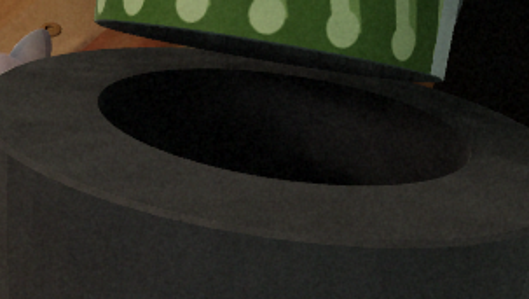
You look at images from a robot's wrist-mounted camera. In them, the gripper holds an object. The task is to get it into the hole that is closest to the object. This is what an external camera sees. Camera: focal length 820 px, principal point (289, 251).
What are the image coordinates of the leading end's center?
(270, 54)
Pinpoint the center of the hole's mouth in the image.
(287, 116)
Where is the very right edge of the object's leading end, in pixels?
(439, 83)
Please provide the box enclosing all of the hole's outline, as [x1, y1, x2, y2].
[97, 68, 470, 185]
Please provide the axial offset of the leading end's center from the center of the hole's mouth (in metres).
0.0100 m
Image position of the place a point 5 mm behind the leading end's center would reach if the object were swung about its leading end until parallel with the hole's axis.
(273, 28)
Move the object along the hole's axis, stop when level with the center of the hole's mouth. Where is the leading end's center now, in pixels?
(263, 106)
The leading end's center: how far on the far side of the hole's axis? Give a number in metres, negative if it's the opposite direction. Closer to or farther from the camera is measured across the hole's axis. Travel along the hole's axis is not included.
+0.0051
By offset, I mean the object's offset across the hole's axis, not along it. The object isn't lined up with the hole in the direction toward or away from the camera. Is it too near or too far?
Too far
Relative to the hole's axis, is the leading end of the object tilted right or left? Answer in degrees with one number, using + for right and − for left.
-1.3
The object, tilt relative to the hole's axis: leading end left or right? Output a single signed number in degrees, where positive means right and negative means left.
-1.3
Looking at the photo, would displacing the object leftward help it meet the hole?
No
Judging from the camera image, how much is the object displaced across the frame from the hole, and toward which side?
4.7 mm toward the left
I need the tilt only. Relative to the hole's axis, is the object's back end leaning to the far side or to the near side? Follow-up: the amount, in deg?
Far side, 14.3 degrees
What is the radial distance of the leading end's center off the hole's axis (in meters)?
0.0069 m
